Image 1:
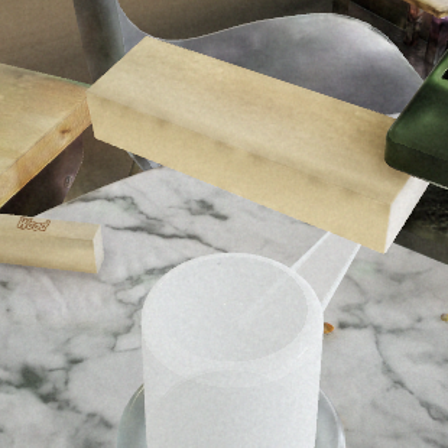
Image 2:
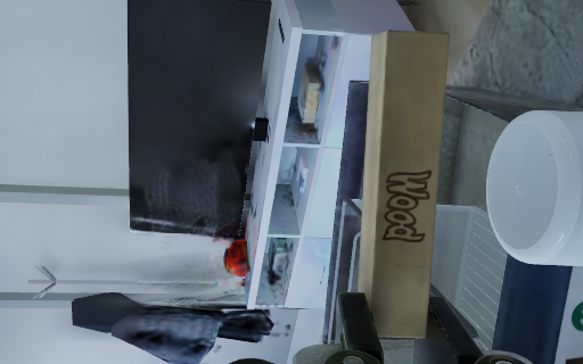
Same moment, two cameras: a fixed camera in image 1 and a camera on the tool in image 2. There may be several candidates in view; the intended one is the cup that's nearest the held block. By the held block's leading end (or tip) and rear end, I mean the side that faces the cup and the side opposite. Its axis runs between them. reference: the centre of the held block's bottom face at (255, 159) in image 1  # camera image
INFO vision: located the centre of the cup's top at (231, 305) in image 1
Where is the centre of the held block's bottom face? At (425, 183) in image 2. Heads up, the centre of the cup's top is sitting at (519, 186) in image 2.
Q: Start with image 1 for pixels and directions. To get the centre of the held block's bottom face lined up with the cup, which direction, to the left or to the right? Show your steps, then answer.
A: Leading end at (255, 159), cup at (231, 305)
Gap along the axis ≈ 34.4 mm
Pushed straight on, it lands at (252, 271)
Its miss has a component of 19.6 px to the right
Scale that way ≈ 4.04 px/mm
Offset = 19.6 / 4.04 = 4.9 mm
=> left

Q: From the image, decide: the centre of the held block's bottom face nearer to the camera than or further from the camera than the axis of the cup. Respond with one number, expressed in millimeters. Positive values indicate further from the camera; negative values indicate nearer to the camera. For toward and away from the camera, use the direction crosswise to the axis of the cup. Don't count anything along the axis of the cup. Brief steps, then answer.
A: Image 1: leading end at (255, 159), cup at (231, 305)
Image 2: leading end at (425, 183), cup at (519, 186)
Let g be the gap along the axis, d the offset away from image 1's camera, and s the offset to the right in image 1
s ≈ 4.8 mm
In image 1 it looks 33.3 mm out along the axis: 0.72 g + 0.7 d - 0.01 s = 33.3
In image 2 it looks 22.5 mm out along the axis: 0.86 g - 0.49 d - 0.17 s = 22.5
Solving: g = 34.2 mm, d = 12.5 mm
=> 12.5

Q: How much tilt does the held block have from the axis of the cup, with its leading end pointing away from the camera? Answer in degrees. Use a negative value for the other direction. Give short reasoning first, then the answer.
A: If it were straight, the held block would be seen about 56° from end-on
It's seen about 47° from end-on
Its rear end leans 56 - 47 = 9° nearer to the camera, so its leading end points further from the camera
=> 9

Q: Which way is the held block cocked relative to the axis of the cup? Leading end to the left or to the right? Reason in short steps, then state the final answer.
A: Leading end at (255, 159)
10 mm back along its center line: (254, 125)
If it were straight, that would be at (256, 121)
The difference has a component of 1.7 px to the left
At about 4.55 px/mm, that's 1.7 / 4.55 = 0.4 mm
Its rear end leans asin(0.4 / 10) = 2° that way, so its leading end points to the right
=> right

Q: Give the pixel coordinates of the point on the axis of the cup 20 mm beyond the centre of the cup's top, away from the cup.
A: (232, 242)

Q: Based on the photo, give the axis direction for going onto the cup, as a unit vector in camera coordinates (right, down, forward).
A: [0.02, 0.79, 0.62]

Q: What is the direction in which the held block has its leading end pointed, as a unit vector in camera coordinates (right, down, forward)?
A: [0.06, 0.68, 0.73]

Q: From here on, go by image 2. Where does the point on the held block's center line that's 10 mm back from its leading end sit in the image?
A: (387, 182)

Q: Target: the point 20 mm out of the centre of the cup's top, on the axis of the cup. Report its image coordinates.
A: (454, 183)

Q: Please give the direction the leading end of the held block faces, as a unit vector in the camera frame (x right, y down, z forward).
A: [1.00, 0.03, 0.03]

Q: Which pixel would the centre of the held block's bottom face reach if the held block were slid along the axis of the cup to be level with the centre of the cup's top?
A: (546, 188)
